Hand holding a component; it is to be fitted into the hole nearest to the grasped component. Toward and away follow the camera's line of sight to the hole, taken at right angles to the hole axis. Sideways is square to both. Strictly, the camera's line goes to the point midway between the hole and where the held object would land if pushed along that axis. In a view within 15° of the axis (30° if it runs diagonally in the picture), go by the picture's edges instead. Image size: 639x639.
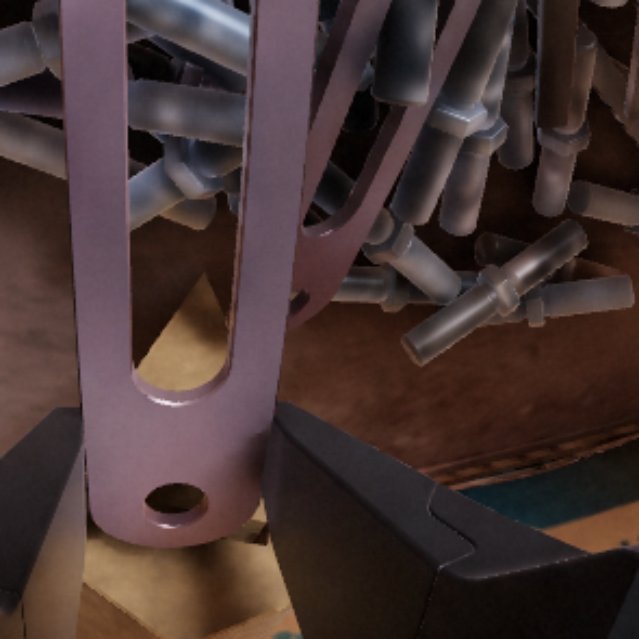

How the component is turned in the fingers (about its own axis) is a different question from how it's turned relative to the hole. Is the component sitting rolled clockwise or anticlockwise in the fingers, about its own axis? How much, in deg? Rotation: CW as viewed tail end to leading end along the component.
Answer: clockwise, 1°

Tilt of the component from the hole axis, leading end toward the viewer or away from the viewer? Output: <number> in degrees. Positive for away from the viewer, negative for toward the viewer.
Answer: -7

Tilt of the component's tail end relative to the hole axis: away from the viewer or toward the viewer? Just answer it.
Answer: away

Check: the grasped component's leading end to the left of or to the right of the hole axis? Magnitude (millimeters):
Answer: left, 1.0 mm

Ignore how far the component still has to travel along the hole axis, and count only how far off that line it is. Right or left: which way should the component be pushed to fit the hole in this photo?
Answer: It should be pushed to the right.

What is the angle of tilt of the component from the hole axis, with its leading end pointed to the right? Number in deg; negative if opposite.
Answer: 14

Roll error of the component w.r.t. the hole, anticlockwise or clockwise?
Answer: anticlockwise

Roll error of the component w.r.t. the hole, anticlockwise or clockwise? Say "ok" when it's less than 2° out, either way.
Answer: anticlockwise

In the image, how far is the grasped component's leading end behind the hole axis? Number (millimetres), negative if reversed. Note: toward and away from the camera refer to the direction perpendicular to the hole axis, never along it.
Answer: -7.0

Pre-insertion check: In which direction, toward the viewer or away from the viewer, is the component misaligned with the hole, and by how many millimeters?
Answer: Toward the viewer, 7.0 mm

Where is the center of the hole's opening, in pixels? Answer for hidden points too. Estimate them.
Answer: [188, 521]

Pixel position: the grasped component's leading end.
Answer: [172, 541]

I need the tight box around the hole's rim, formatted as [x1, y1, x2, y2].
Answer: [105, 495, 268, 546]

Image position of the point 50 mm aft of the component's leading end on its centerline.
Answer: [183, 262]

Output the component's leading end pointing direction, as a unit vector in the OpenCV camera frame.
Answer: [0.01, 0.83, 0.56]

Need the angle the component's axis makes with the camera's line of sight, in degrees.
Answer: 40°

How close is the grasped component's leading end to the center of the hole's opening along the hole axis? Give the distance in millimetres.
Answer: 3.6 mm

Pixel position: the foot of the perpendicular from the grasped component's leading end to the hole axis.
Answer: [194, 511]

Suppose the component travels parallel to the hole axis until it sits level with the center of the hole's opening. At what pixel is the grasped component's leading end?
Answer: [167, 551]
